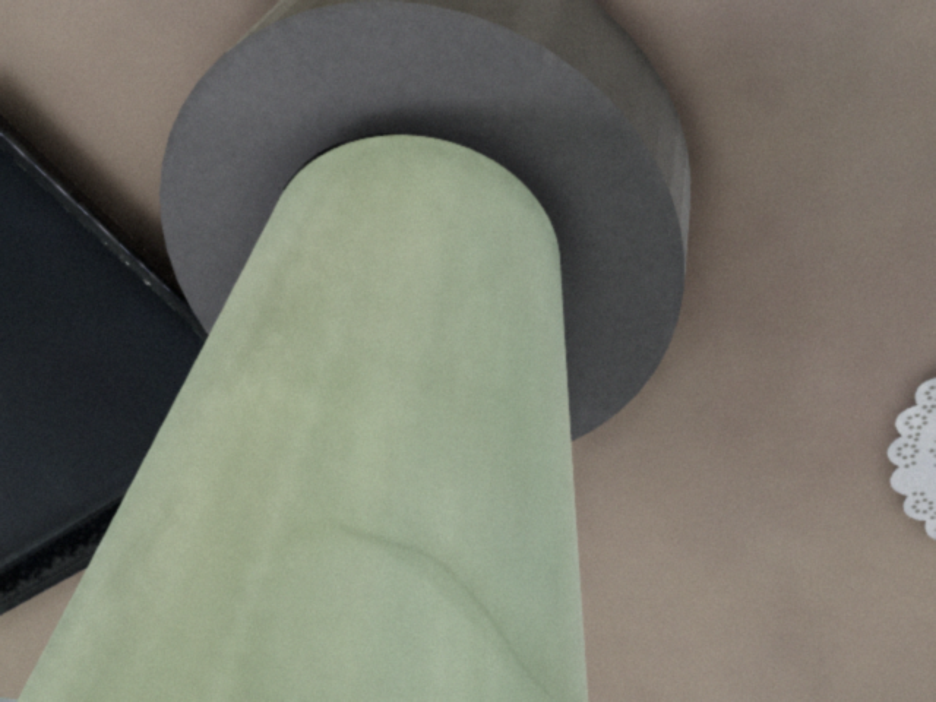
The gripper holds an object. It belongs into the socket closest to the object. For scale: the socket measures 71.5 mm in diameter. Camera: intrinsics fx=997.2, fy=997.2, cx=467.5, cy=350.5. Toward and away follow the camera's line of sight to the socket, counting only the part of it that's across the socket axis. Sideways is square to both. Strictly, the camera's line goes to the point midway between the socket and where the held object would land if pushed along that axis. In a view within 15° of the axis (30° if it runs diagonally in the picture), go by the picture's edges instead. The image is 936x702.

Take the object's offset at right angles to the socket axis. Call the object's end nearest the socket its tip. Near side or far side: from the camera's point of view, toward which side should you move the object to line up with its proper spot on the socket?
Far side

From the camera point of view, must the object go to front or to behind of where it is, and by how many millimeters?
To behind, 10 mm

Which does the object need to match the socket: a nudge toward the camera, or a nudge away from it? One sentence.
It needs a nudge away from the camera.

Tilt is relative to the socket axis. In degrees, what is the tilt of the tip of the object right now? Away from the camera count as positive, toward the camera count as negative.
-3.6°

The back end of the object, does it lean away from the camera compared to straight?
Yes

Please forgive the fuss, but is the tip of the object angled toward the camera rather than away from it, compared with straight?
Yes

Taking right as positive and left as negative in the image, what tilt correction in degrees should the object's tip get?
8.5°

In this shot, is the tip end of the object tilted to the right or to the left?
It's tilted to the left.
